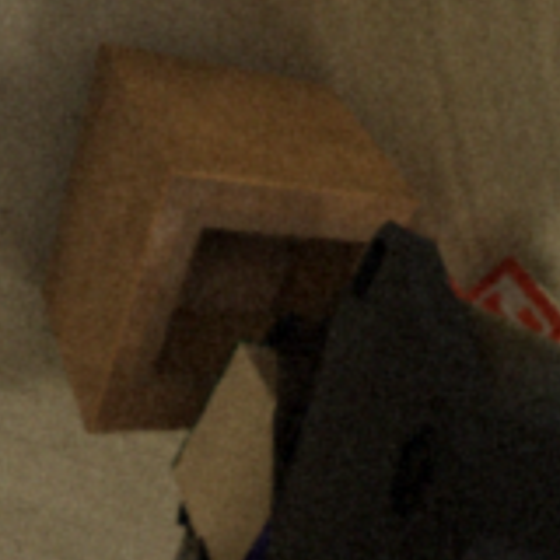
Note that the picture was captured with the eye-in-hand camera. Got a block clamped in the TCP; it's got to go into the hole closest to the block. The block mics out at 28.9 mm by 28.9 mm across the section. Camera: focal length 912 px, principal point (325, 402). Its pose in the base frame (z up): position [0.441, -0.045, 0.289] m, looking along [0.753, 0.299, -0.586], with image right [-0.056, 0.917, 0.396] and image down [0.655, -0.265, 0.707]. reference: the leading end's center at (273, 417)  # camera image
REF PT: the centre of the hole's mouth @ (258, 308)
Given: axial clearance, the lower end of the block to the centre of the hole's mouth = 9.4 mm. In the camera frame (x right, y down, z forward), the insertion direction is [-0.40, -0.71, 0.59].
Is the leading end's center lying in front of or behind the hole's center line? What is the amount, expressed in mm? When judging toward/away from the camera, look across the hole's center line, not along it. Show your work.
Leading end at (273, 417), hole at (258, 308)
Gap along the axis ≈ 9.4 mm
Pushed straight in, it lands at (255, 381)
Its miss has a component of 63.2 px away from the viewer
Scale that way ≈ 3.71 px/mm
Offset = 63.2 / 3.71 = 17.0 mm
Answer: Behind, 17.0 mm

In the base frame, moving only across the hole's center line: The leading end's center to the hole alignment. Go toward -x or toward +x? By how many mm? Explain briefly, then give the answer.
Move to the right ≈ 6.5 mm, along [-0.32, 0.95, 0.00]
Move away from the viewer ≈ -17.0 mm, along [0.95, 0.32, 0.00]
x: 6.5 × -0.32 + -17.0 × 0.95 = -18.2 mm
Answer: -x, 18.2 mm

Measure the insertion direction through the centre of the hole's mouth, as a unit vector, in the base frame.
[0.00, 0.00, -1.00]

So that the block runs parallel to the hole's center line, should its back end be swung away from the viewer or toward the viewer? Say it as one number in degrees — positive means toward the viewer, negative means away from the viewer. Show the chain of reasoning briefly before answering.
Leading end at (273, 417)
10 mm back along its center line: (293, 455)
If it were straight, that would be at (294, 459)
The difference has a component of 4.0 px toward the viewer
At about 3.24 px/mm, that's 4.0 / 3.24 = 1.2 mm
Its back end leans asin(1.2 / 10) = 7° that way, so its leading end points away from the viewer
Answer: -7

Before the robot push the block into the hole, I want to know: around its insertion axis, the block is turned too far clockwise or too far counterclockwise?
Too far clockwise

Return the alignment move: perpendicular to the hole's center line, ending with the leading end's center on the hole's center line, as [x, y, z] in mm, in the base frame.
[-18.2, 0.6, 0.0]
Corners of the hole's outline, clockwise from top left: (201, 227), (367, 241), (303, 373), (150, 374)
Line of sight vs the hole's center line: 47°
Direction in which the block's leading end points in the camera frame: [-0.38, -0.63, 0.68]
